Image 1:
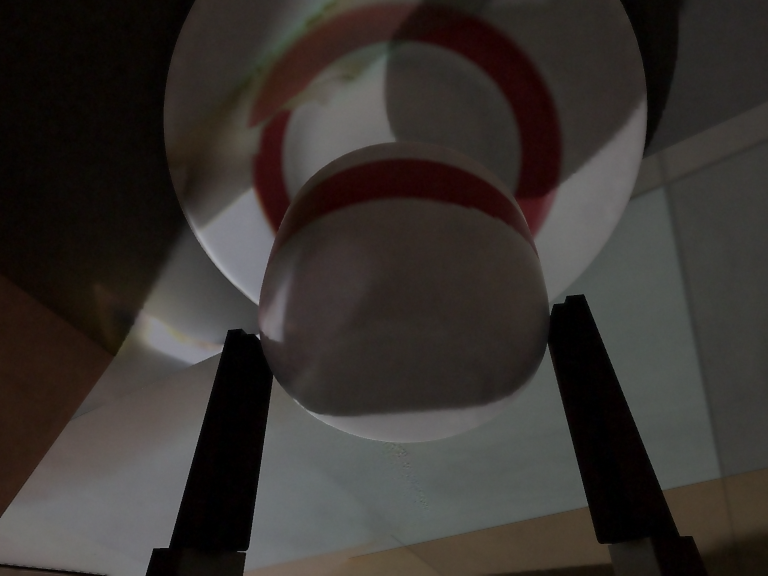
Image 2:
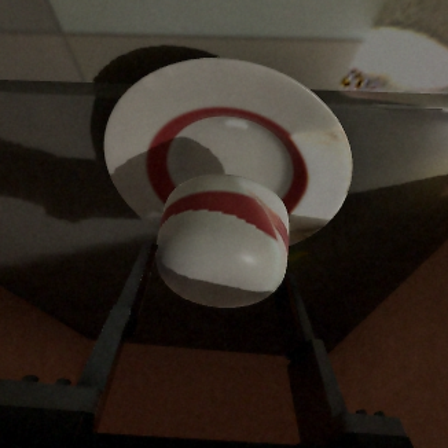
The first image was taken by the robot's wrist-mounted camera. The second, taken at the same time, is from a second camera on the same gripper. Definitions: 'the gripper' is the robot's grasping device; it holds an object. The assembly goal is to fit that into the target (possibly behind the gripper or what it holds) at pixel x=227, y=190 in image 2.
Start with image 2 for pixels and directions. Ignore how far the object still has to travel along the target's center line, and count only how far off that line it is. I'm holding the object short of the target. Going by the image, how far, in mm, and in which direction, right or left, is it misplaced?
2.5 mm, right

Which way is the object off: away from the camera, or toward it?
toward
